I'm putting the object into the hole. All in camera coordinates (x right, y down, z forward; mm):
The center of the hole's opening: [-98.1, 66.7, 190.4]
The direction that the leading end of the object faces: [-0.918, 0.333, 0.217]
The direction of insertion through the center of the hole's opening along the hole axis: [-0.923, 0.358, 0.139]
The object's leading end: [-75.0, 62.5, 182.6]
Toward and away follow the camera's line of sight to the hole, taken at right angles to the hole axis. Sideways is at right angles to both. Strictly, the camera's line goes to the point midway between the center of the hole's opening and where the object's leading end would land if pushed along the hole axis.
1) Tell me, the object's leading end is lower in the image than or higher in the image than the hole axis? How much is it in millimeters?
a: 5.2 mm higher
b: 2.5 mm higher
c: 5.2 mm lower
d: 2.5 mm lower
c
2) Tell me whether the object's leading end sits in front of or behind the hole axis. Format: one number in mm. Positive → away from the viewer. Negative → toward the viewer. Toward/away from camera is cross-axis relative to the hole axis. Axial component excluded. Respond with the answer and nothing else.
-3.7
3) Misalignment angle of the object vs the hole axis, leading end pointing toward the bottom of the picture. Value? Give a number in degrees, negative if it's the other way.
-1.9
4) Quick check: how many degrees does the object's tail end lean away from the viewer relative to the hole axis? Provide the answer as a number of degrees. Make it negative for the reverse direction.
-4.3
